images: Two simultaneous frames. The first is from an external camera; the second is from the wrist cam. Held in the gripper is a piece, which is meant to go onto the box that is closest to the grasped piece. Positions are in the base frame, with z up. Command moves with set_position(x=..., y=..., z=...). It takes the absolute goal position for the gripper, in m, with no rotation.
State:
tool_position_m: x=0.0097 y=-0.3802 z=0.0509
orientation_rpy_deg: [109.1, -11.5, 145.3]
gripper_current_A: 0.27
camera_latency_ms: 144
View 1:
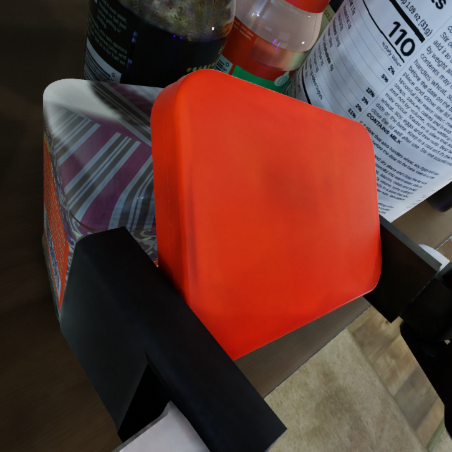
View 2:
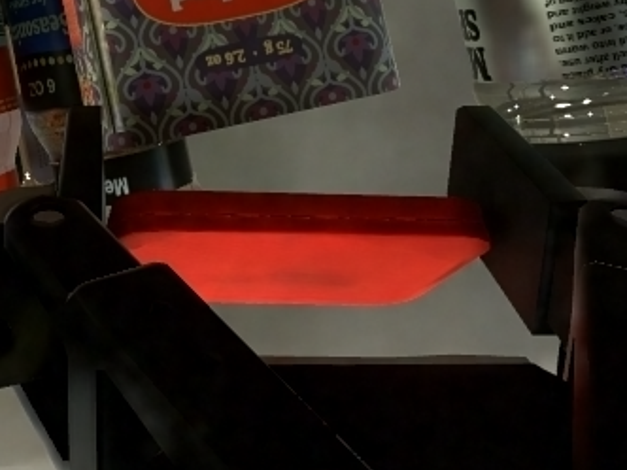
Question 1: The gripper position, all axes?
x=0.0097 y=-0.3802 z=0.0509
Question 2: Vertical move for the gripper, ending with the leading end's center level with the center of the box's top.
set_position(x=0.0097, y=-0.3802, z=0.0312)
